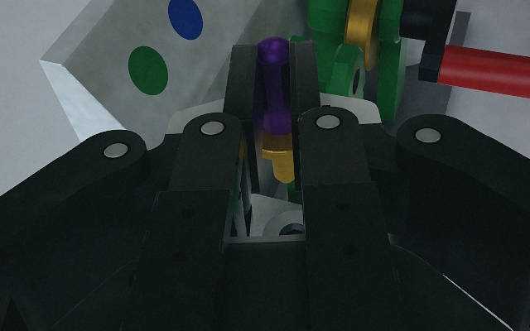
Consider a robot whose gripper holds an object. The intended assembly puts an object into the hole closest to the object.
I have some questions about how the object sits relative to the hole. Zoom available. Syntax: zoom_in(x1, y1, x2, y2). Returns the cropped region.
zoom_in(180, 100, 390, 310)
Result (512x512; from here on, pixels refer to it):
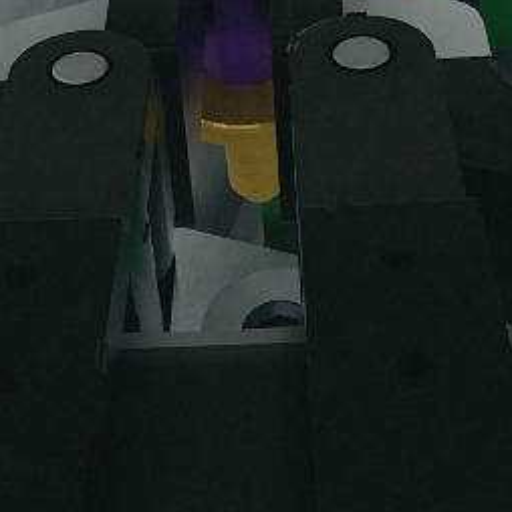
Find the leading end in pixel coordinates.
(260, 189)
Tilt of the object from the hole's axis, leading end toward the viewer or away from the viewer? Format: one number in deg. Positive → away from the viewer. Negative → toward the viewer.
1
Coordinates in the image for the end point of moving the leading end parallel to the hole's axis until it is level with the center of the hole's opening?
(279, 354)
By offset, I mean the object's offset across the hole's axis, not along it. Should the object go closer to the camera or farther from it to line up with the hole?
Farther
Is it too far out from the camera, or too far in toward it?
Too far in toward the camera, 4.1 mm.
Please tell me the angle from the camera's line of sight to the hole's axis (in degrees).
32
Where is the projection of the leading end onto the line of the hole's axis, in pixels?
(260, 165)
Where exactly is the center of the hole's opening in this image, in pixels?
(279, 332)
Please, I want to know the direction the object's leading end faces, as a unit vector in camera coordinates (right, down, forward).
[0.09, 0.61, 0.78]
